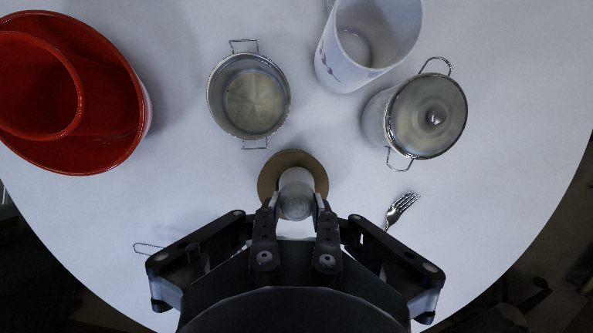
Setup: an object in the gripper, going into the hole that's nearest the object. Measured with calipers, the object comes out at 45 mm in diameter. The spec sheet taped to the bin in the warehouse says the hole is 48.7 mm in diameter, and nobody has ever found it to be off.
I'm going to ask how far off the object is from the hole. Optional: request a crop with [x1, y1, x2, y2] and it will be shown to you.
[250, 130, 350, 230]
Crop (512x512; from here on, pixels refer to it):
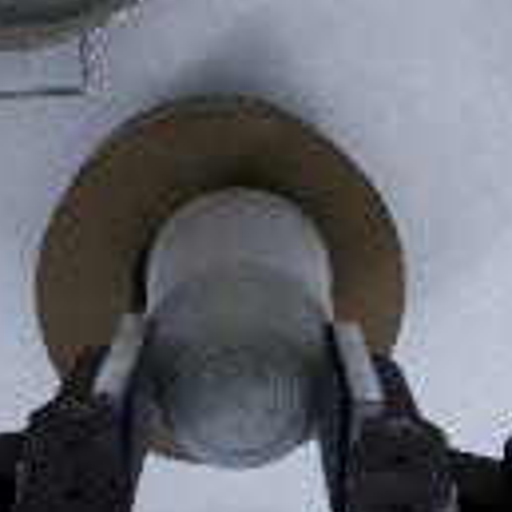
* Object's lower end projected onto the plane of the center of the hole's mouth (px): (236, 264)
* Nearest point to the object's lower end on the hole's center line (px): (224, 308)

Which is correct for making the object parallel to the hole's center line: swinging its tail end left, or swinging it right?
Right

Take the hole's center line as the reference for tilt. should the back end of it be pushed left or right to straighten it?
right

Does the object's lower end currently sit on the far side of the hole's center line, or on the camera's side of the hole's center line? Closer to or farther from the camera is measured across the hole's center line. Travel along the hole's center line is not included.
Camera's side

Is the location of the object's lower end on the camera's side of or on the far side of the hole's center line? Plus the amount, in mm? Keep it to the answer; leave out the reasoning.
Camera's side, 7.7 mm
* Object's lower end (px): (238, 275)
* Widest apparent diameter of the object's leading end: 181 px
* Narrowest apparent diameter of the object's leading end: 172 px

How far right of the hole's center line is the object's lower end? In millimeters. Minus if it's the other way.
4.7

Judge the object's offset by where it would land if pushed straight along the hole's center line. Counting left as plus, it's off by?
-4.7 mm
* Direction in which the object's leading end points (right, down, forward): [0.00, -0.22, 0.98]
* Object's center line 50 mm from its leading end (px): (239, 356)
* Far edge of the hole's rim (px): (237, 382)
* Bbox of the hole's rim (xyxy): [129, 204, 315, 382]
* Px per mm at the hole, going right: 3.9
